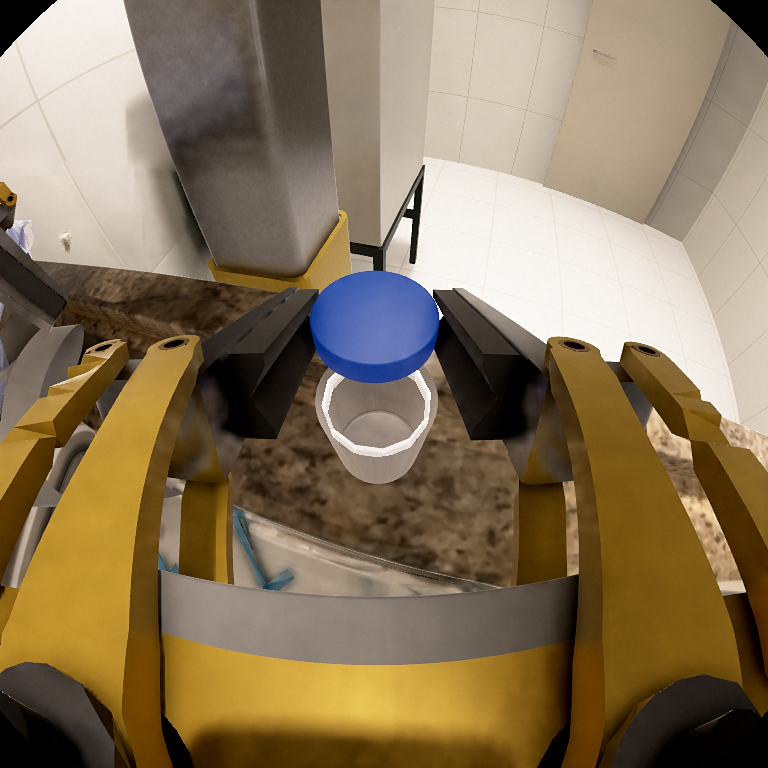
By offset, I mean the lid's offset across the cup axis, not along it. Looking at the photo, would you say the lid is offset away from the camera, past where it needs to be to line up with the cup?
Yes
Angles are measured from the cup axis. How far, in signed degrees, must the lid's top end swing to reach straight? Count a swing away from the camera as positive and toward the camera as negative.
-3°
